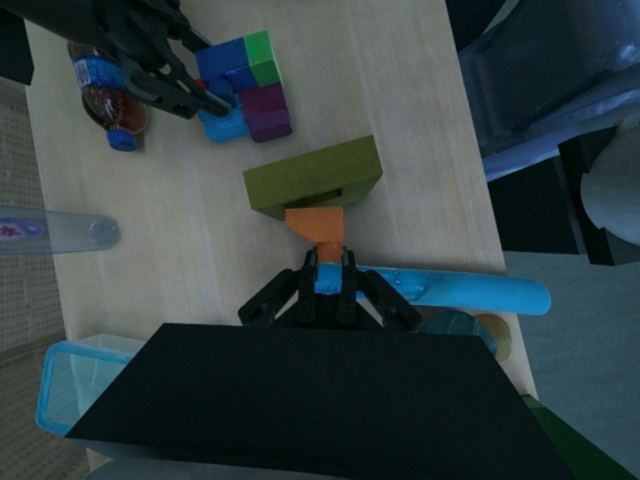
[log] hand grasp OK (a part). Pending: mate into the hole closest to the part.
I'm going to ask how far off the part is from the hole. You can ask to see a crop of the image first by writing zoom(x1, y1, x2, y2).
zoom(250, 150, 380, 280)
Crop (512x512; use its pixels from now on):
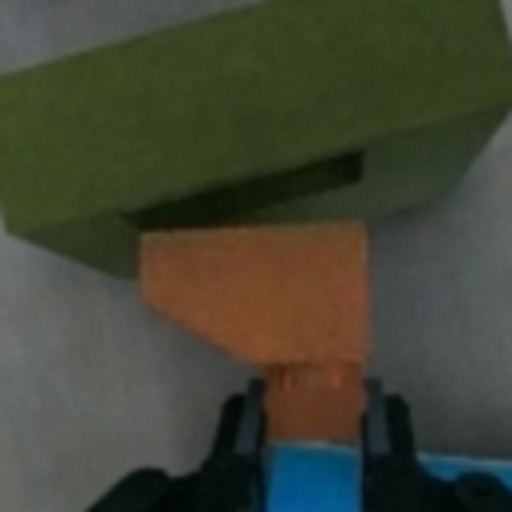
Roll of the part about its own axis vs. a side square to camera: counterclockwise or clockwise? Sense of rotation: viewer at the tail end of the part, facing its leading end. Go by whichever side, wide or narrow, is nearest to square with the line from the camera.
counterclockwise
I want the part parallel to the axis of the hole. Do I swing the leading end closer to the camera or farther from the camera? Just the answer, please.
closer
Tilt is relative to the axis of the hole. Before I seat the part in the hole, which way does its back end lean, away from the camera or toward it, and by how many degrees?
Toward the camera, by 8 degrees.
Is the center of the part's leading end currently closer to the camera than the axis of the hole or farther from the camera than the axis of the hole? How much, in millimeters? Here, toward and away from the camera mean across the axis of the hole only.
Can't tell exactly from this view: somewhere between 3.0 mm farther and 22.0 mm farther. I'd look again from closer, or from another side.
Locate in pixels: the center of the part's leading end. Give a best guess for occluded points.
(256, 242)
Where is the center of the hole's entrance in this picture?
(247, 197)
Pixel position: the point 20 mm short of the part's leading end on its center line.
(258, 310)
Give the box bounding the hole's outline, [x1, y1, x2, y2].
[117, 148, 366, 238]
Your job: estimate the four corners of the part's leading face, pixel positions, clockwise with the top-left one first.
(138, 231), (364, 218), (361, 252), (165, 262)
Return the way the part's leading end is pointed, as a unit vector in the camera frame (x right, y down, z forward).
[-0.03, -0.99, 0.15]
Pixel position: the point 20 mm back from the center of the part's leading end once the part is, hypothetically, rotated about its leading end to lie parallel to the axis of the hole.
(273, 309)
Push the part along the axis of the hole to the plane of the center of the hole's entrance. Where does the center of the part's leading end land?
(247, 206)
